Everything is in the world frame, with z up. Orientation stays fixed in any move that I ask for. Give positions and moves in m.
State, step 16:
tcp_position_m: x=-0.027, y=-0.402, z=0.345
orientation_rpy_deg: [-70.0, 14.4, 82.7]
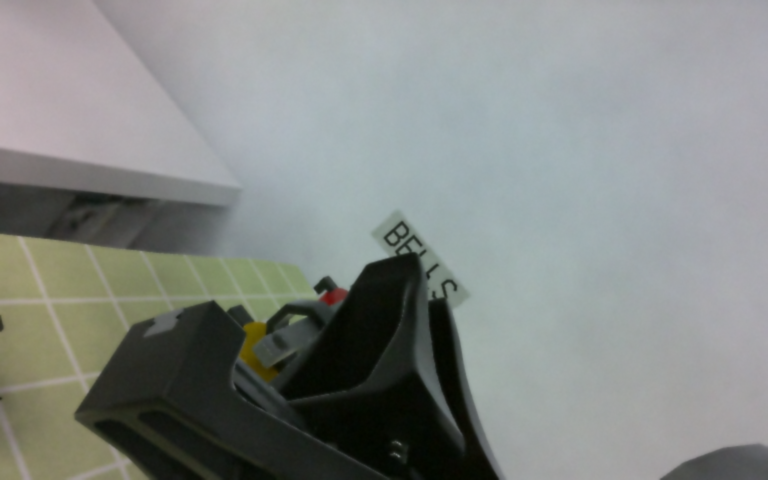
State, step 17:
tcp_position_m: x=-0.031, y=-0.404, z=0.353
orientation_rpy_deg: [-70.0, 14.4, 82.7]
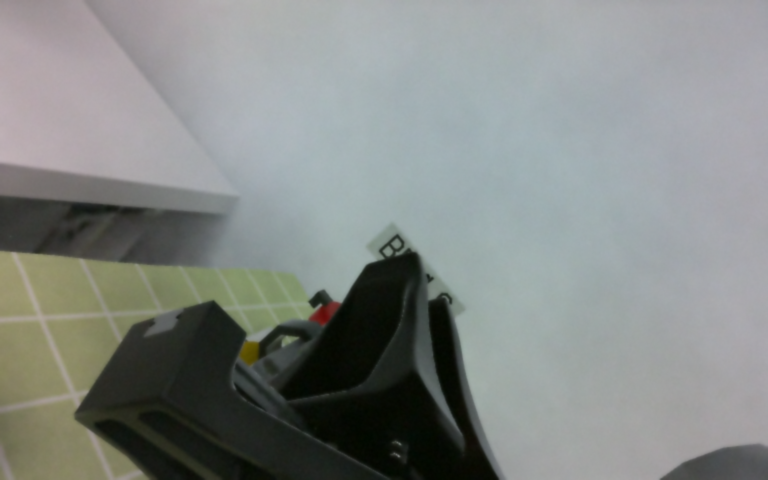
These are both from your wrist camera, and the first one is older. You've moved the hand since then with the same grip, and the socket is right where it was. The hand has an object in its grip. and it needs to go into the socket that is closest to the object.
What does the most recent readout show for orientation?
[-70.0, 14.4, 82.7]

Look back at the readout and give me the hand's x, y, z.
x=-0.031, y=-0.404, z=0.353

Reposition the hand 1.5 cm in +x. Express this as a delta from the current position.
x=0.015, y=0.000, z=0.000
